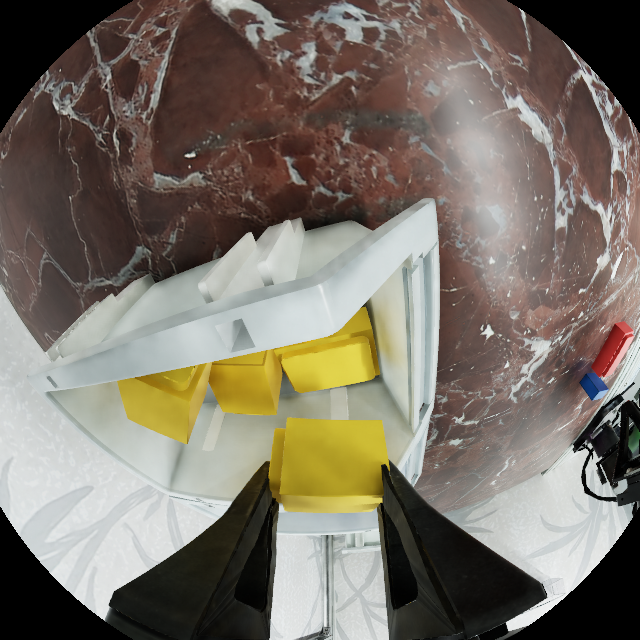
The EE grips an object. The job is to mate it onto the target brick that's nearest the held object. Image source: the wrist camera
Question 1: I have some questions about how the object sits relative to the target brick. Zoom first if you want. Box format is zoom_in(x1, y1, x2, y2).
zoom_in(150, 240, 450, 540)
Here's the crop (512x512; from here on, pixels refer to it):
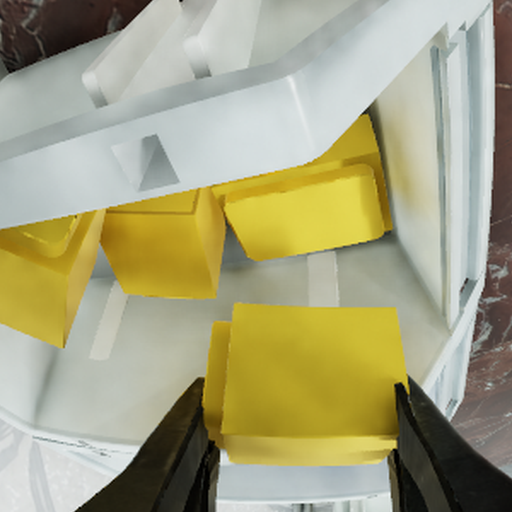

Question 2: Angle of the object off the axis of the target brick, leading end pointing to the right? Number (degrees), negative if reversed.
1

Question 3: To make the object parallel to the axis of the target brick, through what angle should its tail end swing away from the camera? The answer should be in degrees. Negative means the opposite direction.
-1

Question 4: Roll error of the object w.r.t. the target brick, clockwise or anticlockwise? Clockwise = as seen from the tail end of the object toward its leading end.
clockwise

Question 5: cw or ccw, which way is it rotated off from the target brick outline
cw

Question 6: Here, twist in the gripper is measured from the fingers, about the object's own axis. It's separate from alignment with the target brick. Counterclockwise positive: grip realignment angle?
+6°

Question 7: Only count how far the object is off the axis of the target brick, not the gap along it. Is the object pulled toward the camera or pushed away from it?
pushed

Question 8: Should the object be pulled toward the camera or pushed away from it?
pulled
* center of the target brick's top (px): (306, 222)
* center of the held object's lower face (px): (309, 337)
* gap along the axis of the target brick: 0.0296 m
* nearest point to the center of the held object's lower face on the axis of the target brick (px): (310, 311)
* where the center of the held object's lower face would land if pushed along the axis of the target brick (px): (306, 252)
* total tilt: 1°
